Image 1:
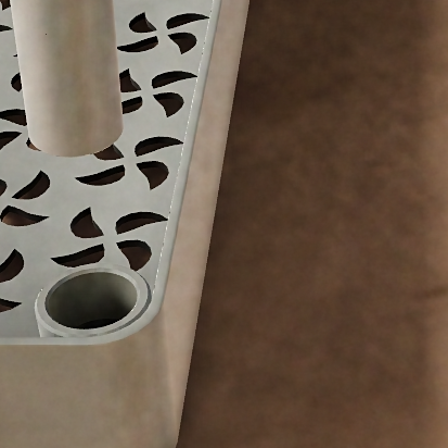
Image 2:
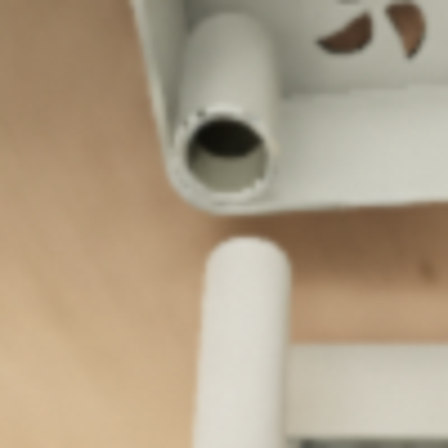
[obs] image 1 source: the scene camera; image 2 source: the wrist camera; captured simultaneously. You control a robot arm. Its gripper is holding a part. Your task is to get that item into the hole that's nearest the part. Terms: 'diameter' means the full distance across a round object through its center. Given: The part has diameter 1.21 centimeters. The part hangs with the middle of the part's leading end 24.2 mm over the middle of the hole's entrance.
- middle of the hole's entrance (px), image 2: (226, 159)
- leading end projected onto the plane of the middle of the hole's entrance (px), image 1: (102, 279)
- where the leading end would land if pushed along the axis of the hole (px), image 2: (253, 161)
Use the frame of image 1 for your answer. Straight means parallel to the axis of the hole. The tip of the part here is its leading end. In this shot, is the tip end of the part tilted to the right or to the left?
It's tilted to the left.
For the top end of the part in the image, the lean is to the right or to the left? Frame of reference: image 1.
right
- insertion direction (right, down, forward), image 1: [0.16, 0.75, 0.64]
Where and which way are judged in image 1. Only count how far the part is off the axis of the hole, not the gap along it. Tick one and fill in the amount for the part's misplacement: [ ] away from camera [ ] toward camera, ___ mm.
Away from camera, 3.8 mm
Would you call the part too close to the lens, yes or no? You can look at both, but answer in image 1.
No
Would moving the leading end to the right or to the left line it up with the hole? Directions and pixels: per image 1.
left
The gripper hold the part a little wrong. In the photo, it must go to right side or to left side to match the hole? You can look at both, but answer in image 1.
Left side
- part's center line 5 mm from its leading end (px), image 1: (72, 97)
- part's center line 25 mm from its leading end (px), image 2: (241, 411)
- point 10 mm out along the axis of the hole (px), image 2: (223, 202)
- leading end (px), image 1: (76, 131)
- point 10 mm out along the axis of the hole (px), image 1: (81, 239)
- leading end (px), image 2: (248, 270)
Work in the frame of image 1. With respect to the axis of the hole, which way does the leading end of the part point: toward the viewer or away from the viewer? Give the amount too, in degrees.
away, 1.6°
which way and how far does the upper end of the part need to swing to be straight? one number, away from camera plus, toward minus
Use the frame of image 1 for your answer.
+1.6°
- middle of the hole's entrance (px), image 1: (92, 298)
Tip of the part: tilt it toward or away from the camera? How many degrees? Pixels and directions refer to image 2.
Away, 3.4°
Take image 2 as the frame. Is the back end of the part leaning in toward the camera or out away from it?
away
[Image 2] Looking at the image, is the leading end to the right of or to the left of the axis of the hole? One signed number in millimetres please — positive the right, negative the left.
4.2
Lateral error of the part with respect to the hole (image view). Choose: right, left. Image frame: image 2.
Right
